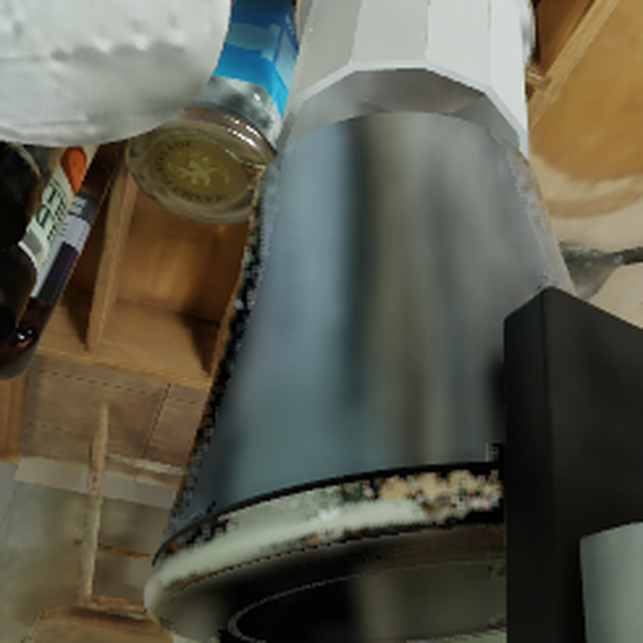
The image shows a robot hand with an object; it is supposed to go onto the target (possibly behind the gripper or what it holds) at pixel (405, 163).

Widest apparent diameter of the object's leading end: 288 px
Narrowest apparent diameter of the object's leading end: 178 px
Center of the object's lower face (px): [400, 213]
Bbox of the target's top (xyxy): [280, 61, 526, 243]
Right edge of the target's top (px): [529, 175]
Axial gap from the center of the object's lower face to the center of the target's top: 5.3 mm
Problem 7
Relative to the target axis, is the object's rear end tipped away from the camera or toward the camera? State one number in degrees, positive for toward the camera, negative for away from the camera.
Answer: -4
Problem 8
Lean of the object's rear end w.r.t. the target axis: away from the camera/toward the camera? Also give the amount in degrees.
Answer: Away, 4°
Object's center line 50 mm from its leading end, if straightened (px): [375, 503]
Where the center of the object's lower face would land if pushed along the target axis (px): [402, 190]
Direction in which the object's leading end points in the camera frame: [-0.11, -0.82, 0.57]
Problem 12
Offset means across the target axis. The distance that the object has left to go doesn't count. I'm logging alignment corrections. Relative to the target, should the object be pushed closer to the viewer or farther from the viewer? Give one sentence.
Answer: It should be pushed closer to the viewer.
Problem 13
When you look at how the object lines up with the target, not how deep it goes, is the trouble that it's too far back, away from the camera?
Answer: Yes
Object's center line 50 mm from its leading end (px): [420, 513]
